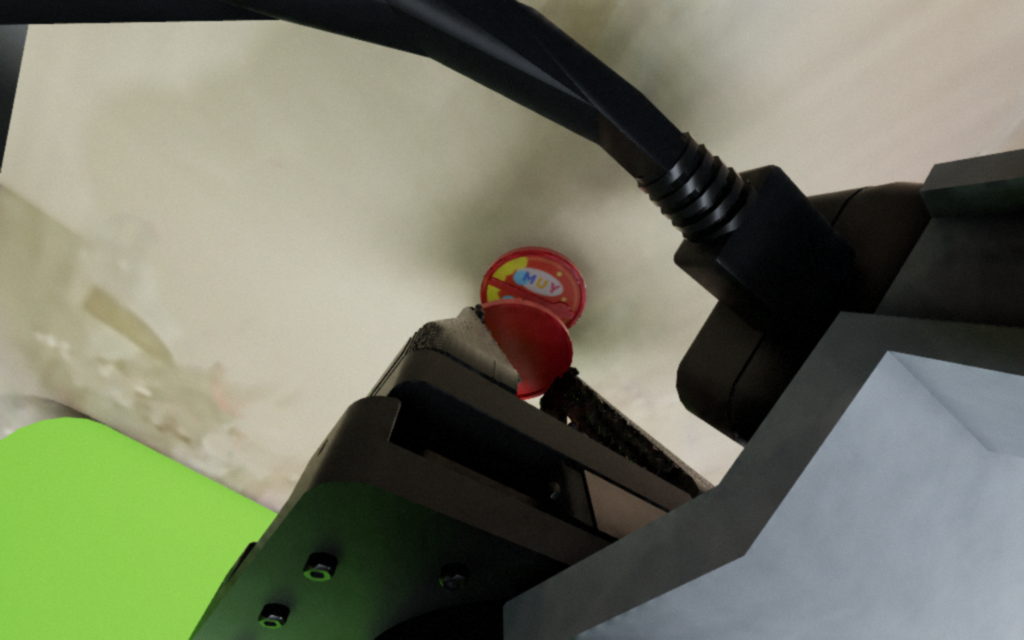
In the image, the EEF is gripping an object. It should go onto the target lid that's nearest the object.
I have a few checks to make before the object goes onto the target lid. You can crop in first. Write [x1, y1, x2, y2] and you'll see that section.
[420, 160, 660, 400]
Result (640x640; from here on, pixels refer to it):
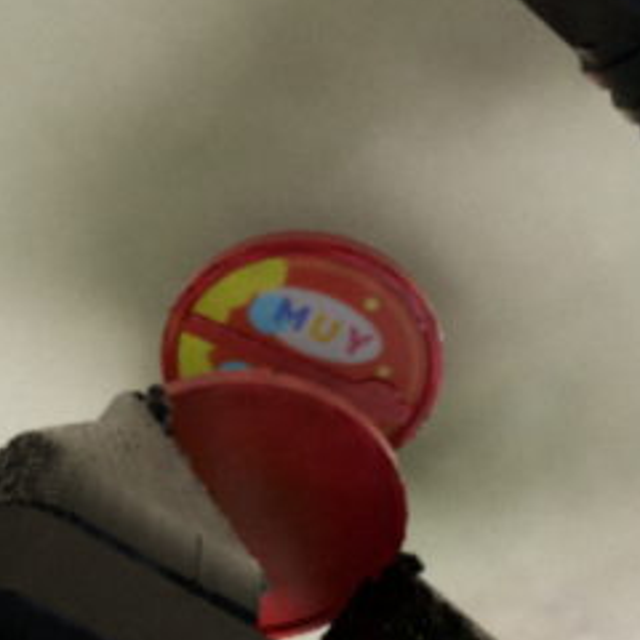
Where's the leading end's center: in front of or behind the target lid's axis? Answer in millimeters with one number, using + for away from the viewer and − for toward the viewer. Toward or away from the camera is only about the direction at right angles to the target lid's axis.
+7
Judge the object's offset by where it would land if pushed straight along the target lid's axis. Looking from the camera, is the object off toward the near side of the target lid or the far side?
Far side
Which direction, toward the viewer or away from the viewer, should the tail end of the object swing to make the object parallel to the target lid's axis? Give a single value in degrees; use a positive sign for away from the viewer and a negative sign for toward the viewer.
+4.0
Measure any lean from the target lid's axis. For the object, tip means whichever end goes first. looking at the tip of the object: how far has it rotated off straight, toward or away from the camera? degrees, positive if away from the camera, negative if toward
+4.0°
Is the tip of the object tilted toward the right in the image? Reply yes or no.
no
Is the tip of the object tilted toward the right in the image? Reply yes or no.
no
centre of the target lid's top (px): (300, 372)
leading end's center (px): (244, 506)
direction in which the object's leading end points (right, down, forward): [0.03, -0.54, 0.84]
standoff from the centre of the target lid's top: 29 mm
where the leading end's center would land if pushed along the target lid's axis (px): (258, 400)
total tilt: 5.1°
